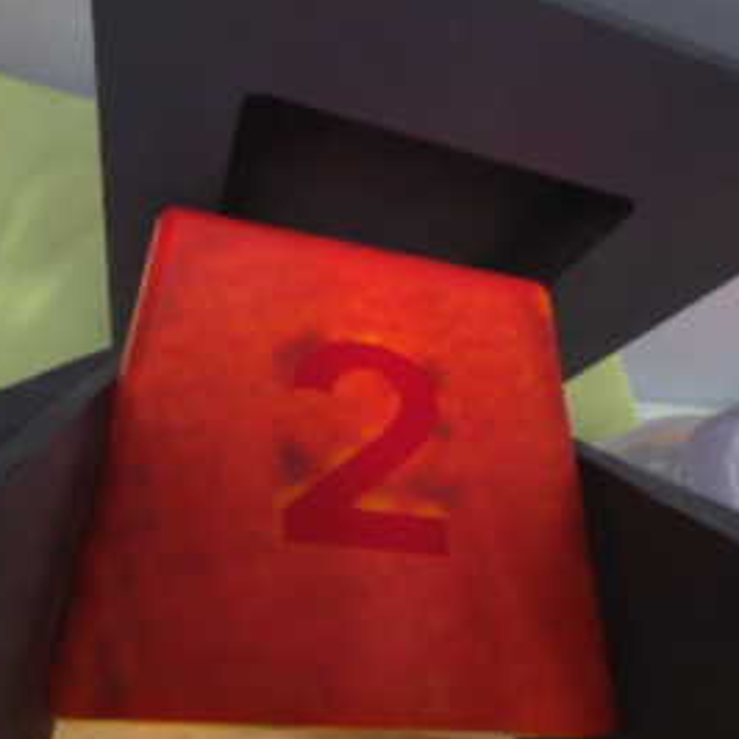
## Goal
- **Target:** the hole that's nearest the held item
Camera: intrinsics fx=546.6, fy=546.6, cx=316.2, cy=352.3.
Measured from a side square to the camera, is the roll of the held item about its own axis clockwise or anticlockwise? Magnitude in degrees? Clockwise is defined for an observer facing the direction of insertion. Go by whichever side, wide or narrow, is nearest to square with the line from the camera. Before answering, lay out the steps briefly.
Across its leading end, its midline runs from (163, 307) to (459, 358)
Square to the camera, that would run from (167, 325) to (471, 343)
So it's rolled about 13° clockwise
=> clockwise, 13°
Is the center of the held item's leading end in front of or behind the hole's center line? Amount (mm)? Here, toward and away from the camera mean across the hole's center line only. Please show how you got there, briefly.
Leading end at (319, 334), hole at (378, 278)
Gap along the axis ≈ 8.0 mm
Pushed straight in, it lands at (320, 301)
Its miss has a component of 22.6 px away from the viewer
Scale that way ≈ 2.96 px/mm
Offset = 22.6 / 2.96 = 7.6 mm
=> behind, 7.6 mm
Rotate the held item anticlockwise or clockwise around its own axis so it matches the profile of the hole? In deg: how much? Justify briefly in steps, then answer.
Across its leading end, its midline runs from (163, 307) to (459, 358)
Matched to the hole, that would run from (163, 303) to (456, 361)
So it's rolled about 2° anticlockwise
=> clockwise, 2°
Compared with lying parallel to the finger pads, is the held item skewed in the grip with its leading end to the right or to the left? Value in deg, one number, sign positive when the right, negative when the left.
0
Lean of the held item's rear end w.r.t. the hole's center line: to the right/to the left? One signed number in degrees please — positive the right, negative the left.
-1
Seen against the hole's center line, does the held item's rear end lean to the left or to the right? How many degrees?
left, 1°
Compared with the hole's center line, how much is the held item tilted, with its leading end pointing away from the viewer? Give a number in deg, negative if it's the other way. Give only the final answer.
-2
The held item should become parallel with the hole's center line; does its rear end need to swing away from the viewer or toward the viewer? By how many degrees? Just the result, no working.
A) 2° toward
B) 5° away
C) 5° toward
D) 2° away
A
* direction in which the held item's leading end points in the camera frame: [0.06, -0.89, 0.46]
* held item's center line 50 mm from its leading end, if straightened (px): (309, 611)
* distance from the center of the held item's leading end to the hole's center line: 13.7 mm
